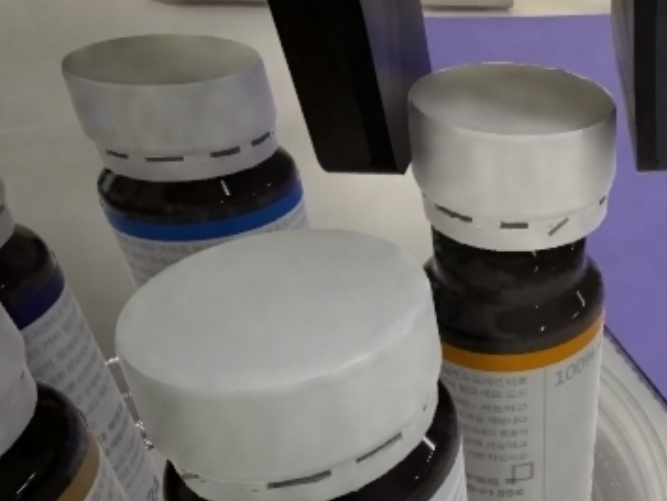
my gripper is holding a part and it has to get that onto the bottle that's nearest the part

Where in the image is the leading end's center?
[518, 203]
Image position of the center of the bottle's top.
[511, 221]
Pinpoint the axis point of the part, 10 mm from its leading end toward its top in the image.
[516, 124]
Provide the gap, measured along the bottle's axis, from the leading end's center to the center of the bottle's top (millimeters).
3.7 mm
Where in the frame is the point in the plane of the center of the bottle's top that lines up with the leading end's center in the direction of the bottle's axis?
[519, 230]
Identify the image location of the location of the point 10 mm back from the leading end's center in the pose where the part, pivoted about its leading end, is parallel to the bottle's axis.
[517, 124]
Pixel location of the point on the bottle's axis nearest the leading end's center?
[510, 195]
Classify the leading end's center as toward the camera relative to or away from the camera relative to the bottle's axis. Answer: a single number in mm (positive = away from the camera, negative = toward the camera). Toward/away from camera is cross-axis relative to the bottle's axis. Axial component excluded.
-2.0
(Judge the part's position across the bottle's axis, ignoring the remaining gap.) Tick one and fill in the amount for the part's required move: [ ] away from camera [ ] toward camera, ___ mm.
Away from camera, 2.0 mm
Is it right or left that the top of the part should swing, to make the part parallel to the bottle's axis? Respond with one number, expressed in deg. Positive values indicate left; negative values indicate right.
0
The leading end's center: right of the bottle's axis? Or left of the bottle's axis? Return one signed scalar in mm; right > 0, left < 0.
0.9
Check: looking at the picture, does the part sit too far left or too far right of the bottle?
Too far right
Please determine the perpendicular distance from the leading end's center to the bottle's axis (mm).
2.2 mm
